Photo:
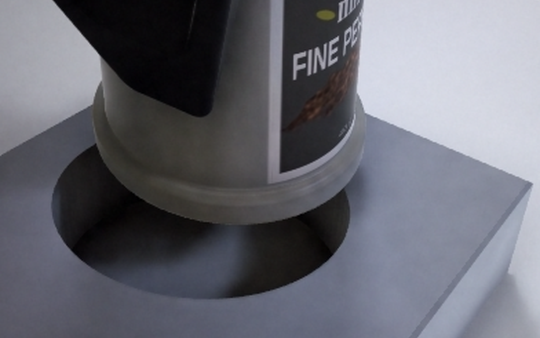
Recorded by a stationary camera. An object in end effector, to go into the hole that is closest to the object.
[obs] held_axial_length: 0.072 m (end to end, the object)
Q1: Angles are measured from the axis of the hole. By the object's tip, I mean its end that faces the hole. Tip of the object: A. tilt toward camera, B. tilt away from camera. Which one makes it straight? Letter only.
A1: A
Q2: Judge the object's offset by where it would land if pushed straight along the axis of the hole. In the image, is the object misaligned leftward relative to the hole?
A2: No
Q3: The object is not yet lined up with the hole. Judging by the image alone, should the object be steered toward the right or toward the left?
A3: Toward the left
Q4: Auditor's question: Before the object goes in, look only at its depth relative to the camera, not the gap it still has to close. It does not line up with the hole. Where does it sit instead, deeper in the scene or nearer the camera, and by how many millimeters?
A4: Deeper in the scene, 14.4 mm
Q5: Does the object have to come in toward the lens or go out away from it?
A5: in
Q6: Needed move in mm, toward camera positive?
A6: 14.4 mm
